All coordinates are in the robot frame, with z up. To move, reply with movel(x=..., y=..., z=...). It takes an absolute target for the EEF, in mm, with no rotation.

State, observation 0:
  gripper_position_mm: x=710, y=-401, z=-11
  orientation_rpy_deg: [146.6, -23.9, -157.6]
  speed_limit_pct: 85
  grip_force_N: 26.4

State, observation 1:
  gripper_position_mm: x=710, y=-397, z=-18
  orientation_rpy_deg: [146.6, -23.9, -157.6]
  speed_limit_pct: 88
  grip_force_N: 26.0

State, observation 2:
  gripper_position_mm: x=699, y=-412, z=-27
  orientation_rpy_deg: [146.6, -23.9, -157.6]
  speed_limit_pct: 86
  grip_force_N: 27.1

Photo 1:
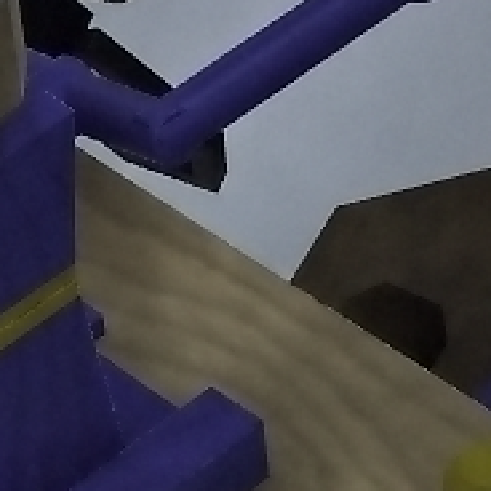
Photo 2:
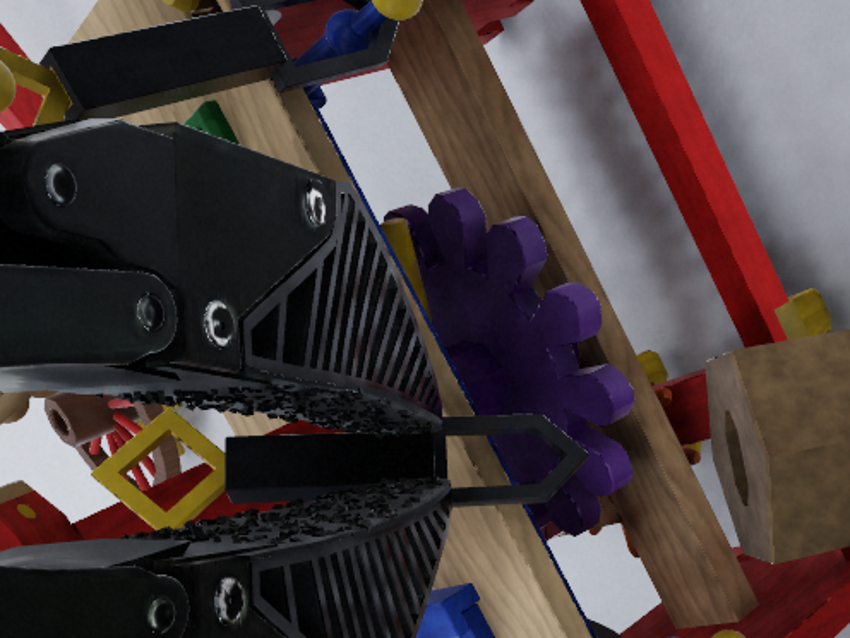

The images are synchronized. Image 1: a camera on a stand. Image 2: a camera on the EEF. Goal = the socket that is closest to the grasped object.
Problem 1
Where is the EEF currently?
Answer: x=699, y=-412, z=-27

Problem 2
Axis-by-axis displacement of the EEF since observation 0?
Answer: x=-11, y=-11, z=-16

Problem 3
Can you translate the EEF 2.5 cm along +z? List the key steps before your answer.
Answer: Now at x=699, y=-412, z=-27
Move by x=0, y=0, z=25
x: 699 + 0 = 699
y: -412 + 0 = -412
z: -27 + 25 = -2
Answer: movel(x=699, y=-412, z=-2)
